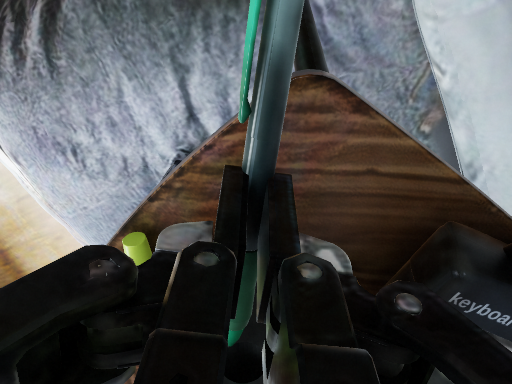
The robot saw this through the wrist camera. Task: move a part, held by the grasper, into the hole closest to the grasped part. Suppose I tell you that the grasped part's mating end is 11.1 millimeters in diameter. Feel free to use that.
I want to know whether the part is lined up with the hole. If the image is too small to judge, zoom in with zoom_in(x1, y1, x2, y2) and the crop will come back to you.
zoom_in(180, 244, 320, 384)
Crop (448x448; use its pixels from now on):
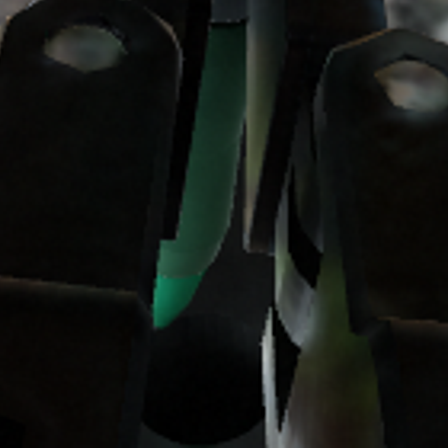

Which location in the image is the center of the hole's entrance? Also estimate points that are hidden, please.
[203, 376]

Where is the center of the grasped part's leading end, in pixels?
[160, 321]

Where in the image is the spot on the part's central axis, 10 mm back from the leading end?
[170, 258]

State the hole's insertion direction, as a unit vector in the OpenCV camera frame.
[0.02, 0.84, 0.55]

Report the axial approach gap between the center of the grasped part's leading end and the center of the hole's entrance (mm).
2

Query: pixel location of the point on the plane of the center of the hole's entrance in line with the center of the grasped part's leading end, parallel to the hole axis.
[161, 335]

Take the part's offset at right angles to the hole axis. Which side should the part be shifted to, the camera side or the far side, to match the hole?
The camera side, 6 mm.

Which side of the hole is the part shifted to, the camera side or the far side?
The far side, 6 mm.

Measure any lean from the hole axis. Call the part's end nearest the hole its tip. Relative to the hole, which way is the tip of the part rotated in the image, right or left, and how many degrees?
Left, 9 degrees

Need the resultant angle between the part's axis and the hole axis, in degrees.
9
